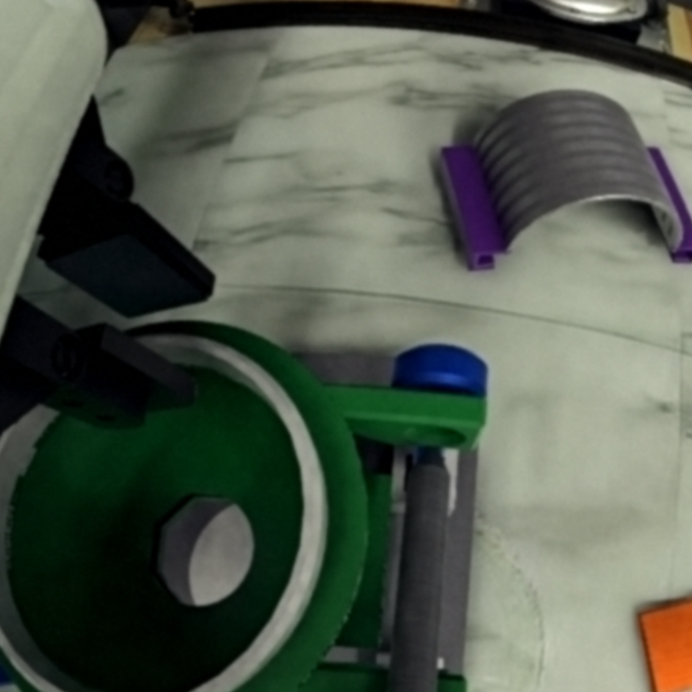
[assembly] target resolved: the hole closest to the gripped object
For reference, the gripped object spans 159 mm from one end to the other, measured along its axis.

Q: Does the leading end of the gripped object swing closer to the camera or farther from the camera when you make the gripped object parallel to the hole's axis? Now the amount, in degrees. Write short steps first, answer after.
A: If it were straight, the gripped object would be seen about 73° from end-on
It's seen about 56° from end-on
Its back end leans 73 - 56 = 17° closer to the camera, so its leading end points farther from the camera
So: closer, 17°
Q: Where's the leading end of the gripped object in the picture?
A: (431,449)
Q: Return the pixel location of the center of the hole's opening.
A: (435,436)
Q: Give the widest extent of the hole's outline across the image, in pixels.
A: 56 px
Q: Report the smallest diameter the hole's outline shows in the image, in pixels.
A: 17 px
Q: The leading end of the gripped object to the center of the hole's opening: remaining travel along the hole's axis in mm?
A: 3.5 mm
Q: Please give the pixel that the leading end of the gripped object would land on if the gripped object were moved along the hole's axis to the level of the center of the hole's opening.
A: (432,437)
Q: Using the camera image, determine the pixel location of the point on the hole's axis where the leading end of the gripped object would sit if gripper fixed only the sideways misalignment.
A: (434,447)
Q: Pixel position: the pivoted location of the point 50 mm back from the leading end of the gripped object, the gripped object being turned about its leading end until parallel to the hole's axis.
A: (418,622)
